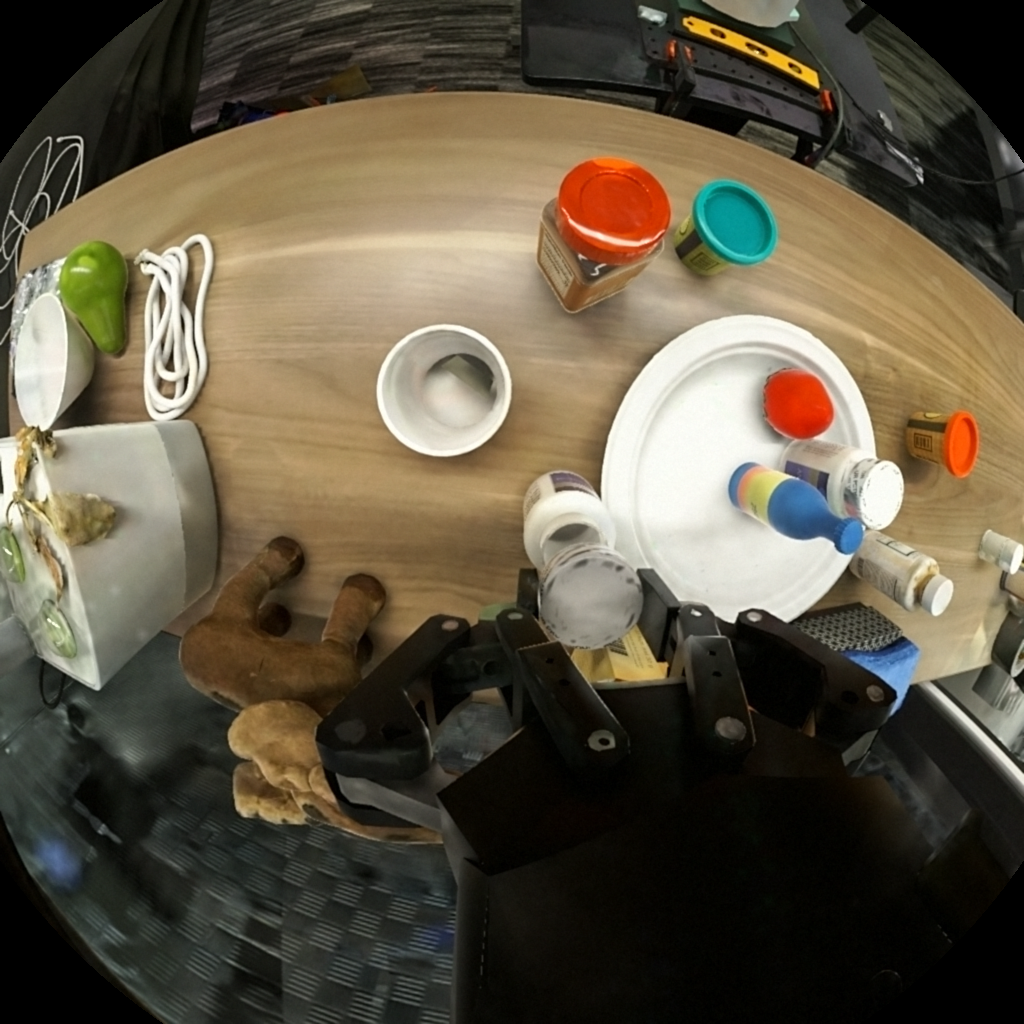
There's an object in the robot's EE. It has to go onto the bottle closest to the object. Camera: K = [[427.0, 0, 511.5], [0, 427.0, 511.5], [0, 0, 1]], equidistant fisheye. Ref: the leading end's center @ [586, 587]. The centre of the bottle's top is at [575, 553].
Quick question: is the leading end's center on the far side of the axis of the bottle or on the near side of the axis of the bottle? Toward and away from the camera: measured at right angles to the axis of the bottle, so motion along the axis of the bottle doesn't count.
Far side

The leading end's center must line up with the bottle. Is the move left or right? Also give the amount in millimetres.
0.0 mm

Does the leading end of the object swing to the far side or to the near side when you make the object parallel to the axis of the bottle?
Near side

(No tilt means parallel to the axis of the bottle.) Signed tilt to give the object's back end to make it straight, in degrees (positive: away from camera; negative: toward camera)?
+5°

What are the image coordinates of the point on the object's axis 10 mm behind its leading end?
[589, 597]

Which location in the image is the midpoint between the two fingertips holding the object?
[585, 588]

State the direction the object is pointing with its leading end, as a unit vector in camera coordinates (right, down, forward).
[0.02, -0.19, 0.98]

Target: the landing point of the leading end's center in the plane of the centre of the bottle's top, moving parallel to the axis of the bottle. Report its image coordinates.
[578, 564]

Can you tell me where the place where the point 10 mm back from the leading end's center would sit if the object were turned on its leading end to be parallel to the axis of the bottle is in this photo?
[589, 599]
